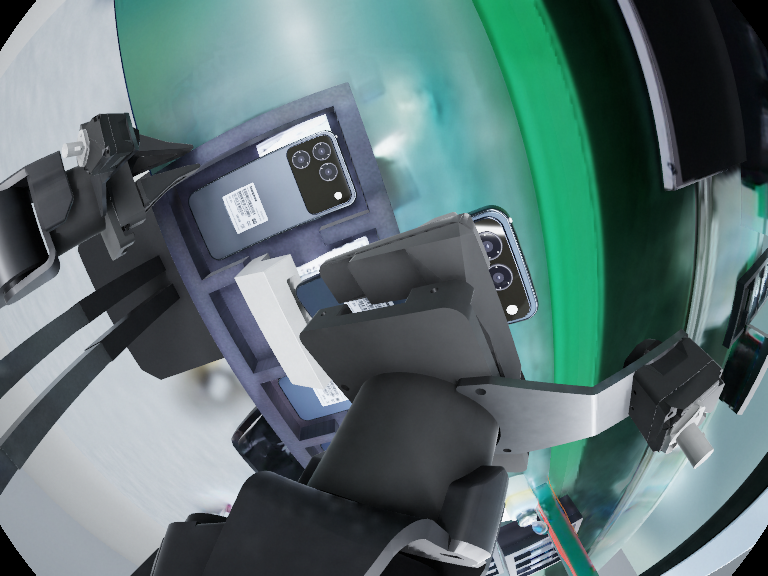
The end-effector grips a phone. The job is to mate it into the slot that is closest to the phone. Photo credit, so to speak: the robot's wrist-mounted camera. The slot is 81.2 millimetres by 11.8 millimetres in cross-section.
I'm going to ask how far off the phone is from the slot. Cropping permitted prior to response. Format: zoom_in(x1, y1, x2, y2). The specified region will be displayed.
zoom_in(220, 140, 590, 510)
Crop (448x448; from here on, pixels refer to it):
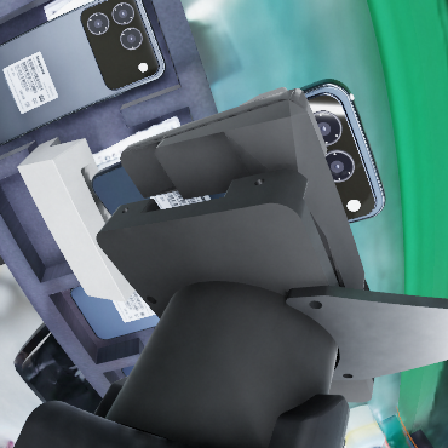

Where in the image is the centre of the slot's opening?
(109, 217)

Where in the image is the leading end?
(121, 223)

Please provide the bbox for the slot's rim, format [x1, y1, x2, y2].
[79, 161, 135, 267]

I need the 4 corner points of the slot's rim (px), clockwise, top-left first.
(79, 169), (90, 161), (135, 257), (127, 267)

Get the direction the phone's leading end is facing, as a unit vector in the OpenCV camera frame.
[-0.82, 0.28, 0.50]

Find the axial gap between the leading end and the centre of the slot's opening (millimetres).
16.7

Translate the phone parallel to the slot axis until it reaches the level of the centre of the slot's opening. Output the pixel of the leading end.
(104, 224)

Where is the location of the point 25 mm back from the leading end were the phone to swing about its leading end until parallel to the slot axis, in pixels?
(150, 223)

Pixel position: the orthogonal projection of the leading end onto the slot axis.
(126, 216)

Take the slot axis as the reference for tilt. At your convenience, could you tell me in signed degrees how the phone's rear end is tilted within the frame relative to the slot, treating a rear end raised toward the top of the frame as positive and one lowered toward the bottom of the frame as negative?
+11°

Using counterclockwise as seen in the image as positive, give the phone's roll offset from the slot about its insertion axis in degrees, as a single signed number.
6

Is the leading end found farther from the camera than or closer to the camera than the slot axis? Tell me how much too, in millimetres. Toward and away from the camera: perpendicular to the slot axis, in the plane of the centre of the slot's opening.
5.0 mm closer

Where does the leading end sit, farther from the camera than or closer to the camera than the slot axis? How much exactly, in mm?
5.0 mm closer

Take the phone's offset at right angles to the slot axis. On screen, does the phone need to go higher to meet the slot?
Yes

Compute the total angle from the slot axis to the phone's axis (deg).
11
